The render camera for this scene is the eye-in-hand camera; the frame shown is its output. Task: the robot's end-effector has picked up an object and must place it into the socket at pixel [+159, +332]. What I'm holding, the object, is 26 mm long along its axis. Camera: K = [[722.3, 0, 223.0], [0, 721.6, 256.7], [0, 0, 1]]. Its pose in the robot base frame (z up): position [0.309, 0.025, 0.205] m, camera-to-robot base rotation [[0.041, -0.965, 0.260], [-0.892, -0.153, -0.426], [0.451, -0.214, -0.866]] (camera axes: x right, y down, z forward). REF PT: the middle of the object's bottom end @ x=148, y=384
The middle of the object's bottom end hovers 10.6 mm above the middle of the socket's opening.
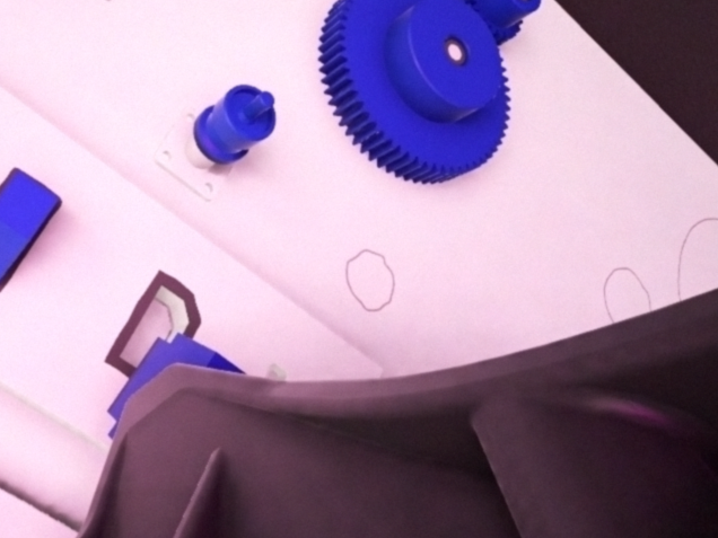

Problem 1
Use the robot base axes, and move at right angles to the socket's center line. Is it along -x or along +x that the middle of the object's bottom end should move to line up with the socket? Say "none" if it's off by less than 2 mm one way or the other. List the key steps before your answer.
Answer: Move down in the image ≈ -9.4 mm, along [-0.95, -0.32, 0.00]
Move farther from the camera ≈ 9.2 mm, along [0.32, -0.95, 0.00]
x: -9.4 × -0.95 + 9.2 × 0.32 = 11.9 mm
Answer: +x

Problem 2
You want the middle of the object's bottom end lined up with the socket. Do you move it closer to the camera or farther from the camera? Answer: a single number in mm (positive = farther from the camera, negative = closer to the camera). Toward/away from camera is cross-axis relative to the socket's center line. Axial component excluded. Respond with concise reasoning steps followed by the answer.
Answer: Leading end at x=148, y=384, socket at x=159, y=332
Gap along the axis ≈ 10.6 mm
Pushed straight in, it lands at x=129, y=387
Its miss has a component of 42.5 px closer to the camera
Scale that way ≈ 4.6 px/mm
Offset = 42.5 / 4.6 = 9.2 mm
Answer: 9.2

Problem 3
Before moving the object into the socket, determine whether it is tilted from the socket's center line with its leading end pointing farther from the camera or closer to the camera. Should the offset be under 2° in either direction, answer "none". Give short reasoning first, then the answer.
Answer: Leading end at x=148, y=384
10 mm back along its center line: x=167, y=398
If it were straight, that would be at x=169, y=380
The difference has a component of 4.6 px closer to the camera
At about 5.29 px/mm, that's 4.6 / 5.29 = 0.9 mm
Its rear end leans asin(0.9 / 10) = 5° that way, so its leading end points farther from the camera
Answer: Farther

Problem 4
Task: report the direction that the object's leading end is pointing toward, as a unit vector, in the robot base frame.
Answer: [0.31, 0.01, -0.95]

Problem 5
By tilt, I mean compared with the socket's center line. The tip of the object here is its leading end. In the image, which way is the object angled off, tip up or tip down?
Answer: Tip up

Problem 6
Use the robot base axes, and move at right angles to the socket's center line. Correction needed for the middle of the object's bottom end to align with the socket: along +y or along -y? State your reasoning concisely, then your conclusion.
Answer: Move down in the image ≈ -9.4 mm, along [-0.95, -0.32, 0.00]
Move farther from the camera ≈ 9.2 mm, along [0.32, -0.95, 0.00]
y: -9.4 × -0.32 + 9.2 × -0.95 = -5.7 mm
Answer: -y

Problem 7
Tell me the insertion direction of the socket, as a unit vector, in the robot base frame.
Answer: [0.00, 0.00, -1.00]
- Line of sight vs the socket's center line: 23°
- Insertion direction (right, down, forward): [-0.45, 0.21, 0.87]
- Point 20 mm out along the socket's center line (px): x=200, y=318
